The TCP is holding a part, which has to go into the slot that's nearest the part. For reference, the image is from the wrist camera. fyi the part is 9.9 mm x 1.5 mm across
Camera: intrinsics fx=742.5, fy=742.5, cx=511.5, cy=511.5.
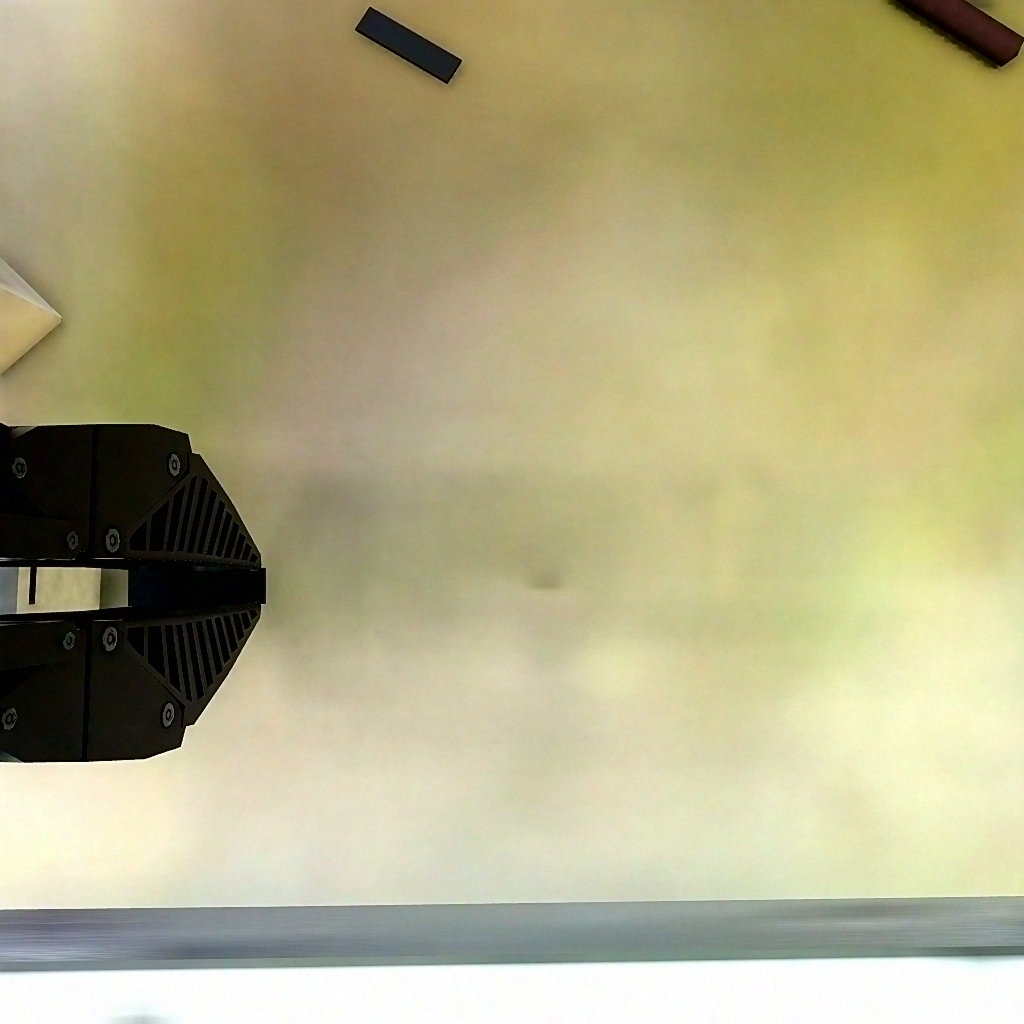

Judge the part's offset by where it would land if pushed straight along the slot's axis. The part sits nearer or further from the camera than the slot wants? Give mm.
Nearer, 3.8 mm.
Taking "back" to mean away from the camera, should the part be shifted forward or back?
back
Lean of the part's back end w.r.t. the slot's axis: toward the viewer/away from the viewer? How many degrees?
toward, 3°
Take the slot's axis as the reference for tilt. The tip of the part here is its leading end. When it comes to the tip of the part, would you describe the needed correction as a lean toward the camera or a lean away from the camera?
Toward
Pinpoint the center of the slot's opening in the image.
(32, 581)
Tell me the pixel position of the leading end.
(129, 588)
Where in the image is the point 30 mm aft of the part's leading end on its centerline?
(236, 586)
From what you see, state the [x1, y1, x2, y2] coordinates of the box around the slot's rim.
[29, 562, 36, 601]
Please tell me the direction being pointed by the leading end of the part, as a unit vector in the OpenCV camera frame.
[-1.00, 0.02, 0.03]
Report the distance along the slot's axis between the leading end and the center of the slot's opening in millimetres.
28.5 mm
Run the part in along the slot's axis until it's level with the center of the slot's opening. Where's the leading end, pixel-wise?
(24, 588)
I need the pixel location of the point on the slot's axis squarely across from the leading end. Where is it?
(136, 581)
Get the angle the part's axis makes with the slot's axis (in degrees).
3°
